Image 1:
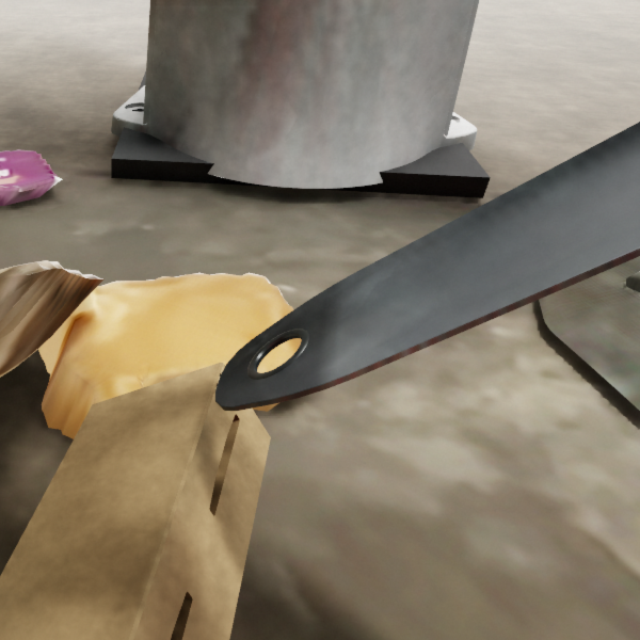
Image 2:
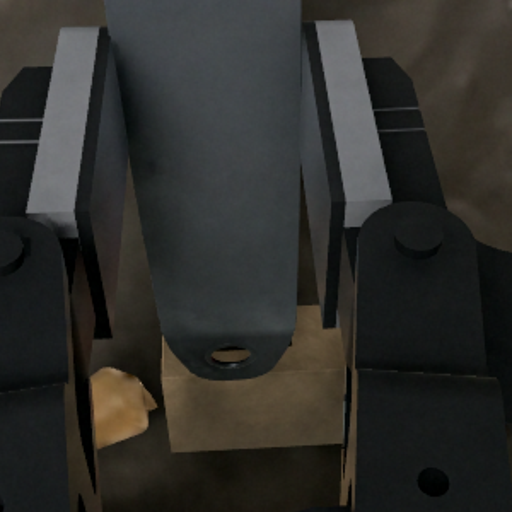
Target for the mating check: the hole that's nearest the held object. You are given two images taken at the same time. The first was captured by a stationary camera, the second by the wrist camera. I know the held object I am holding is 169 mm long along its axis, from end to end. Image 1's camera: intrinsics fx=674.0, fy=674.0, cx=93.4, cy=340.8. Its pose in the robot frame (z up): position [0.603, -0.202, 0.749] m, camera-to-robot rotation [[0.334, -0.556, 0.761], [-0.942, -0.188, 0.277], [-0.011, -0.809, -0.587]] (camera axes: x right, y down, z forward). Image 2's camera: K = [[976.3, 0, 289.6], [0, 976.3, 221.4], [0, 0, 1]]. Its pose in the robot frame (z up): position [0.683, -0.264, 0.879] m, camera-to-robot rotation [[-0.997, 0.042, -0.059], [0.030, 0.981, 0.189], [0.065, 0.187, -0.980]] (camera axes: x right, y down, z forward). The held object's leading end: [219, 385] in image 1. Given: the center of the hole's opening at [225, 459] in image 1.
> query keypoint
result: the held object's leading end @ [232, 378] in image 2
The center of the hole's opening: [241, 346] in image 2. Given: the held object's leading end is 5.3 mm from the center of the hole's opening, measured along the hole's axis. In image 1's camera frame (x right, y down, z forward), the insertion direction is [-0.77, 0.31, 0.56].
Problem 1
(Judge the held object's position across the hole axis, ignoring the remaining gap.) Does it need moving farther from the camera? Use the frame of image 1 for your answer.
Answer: Yes.
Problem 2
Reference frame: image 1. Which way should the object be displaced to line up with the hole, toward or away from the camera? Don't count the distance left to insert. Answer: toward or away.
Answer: away
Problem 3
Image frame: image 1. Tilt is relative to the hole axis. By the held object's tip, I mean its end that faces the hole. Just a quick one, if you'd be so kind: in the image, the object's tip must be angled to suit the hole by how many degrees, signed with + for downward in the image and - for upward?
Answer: -7°
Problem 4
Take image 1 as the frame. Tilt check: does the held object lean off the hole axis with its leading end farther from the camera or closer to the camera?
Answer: farther
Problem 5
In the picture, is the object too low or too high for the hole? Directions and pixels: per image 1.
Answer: It's too high in the picture.
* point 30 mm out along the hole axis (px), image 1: [416, 414]
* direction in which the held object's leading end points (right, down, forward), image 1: [-0.68, 0.42, 0.59]
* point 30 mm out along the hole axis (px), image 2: [238, 256]
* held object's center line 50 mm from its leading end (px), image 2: [222, 244]
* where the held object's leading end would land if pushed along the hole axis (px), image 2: [233, 393]
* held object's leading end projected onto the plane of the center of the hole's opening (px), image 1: [190, 394]
